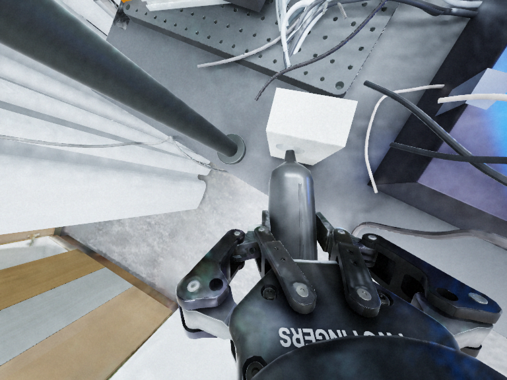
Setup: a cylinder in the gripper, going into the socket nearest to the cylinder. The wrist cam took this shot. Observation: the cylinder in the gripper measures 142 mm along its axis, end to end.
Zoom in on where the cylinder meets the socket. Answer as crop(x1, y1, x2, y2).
crop(220, 120, 370, 270)
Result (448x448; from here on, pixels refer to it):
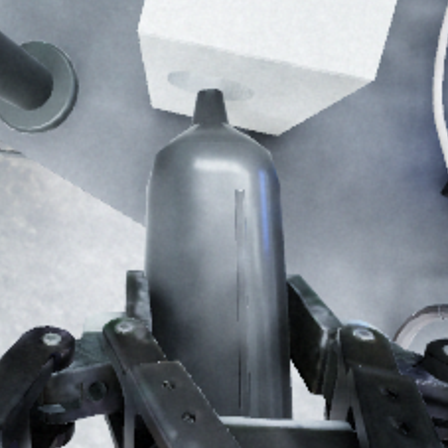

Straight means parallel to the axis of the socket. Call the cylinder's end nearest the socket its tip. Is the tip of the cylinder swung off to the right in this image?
No.

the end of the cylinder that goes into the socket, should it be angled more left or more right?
right

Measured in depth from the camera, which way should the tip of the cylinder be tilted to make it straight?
Toward the camera

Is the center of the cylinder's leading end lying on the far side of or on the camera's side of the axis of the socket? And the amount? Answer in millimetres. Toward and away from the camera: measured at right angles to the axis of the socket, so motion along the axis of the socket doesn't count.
Unclear from this view: somewhere between 4.0 mm to the camera's side and 9.0 mm to the far side. A closer look or another angle would help.
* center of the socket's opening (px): [209, 87]
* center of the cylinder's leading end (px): [209, 94]
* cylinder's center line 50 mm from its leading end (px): [211, 226]
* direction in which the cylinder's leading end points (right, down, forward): [0.04, -0.98, 0.20]
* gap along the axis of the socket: 2.7 mm
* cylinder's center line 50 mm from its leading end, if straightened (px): [175, 223]
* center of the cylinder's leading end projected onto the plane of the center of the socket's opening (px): [211, 87]
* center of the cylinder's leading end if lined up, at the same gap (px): [207, 94]
